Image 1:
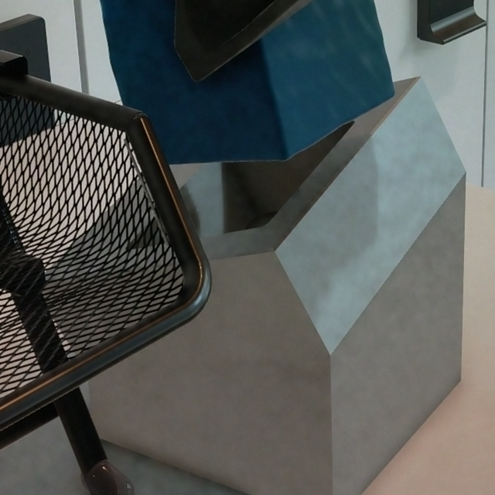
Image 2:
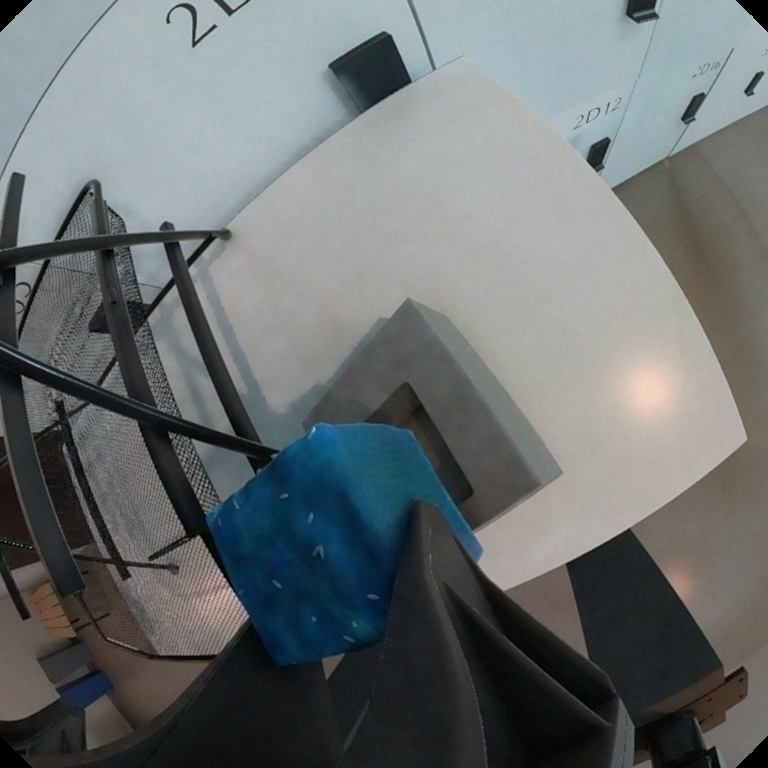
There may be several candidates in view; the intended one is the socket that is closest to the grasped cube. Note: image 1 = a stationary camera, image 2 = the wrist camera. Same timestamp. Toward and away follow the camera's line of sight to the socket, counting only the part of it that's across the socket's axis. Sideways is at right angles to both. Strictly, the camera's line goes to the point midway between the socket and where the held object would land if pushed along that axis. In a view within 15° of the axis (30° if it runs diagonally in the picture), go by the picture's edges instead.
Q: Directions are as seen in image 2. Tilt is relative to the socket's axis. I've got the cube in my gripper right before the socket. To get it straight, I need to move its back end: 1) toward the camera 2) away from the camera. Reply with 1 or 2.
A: 2
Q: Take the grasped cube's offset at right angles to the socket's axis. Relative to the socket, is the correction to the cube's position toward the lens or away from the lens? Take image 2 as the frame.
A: Away from the lens
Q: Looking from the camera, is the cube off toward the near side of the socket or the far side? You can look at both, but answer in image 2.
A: Near side
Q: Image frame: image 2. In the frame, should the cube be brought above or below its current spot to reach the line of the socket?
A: Above
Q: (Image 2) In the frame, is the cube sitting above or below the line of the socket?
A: Below
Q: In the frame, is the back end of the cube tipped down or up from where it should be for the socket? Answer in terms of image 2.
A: down
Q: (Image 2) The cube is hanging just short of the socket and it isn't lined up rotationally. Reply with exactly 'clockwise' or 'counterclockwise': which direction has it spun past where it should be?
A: clockwise
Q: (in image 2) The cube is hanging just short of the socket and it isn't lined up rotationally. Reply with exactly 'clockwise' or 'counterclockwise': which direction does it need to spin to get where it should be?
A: counterclockwise
